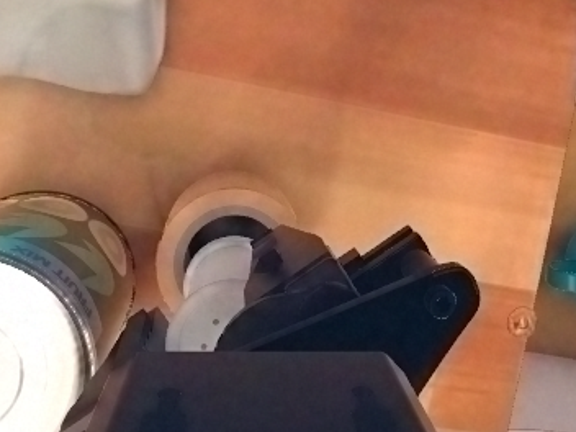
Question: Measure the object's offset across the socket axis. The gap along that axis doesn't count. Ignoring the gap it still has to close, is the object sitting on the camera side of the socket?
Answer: No
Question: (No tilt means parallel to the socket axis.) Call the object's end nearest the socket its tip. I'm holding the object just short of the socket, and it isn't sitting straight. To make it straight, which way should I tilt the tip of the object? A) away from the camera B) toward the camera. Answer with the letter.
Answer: B
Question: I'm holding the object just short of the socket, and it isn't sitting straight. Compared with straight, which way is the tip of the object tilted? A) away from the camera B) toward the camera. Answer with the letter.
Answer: A
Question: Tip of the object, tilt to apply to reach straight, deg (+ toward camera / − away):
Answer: 2°
